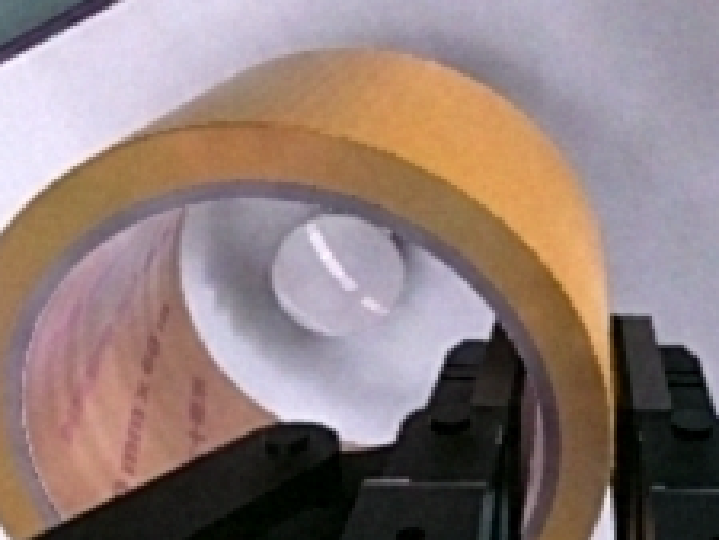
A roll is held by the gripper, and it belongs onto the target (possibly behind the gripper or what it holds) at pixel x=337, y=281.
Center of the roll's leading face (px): (368, 284)
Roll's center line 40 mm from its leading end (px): (314, 386)
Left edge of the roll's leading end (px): (131, 218)
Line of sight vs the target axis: 23.1°
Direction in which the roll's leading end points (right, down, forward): [0.01, -0.35, 0.94]
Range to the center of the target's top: 21.5 cm
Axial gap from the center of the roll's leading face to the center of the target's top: 0.0203 m
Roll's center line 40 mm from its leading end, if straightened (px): (349, 380)
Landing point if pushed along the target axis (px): (375, 248)
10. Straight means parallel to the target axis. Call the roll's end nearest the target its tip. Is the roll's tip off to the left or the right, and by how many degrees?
The right, 7.3°
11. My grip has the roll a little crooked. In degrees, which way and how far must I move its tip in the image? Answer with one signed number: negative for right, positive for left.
7.3°
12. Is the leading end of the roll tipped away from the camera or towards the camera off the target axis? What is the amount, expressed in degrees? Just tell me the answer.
Towards, 3.7°
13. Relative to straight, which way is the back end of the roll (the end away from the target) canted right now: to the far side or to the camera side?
Far side
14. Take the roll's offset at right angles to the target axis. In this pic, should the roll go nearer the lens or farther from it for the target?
Farther
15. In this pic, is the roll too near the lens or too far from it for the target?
Too near
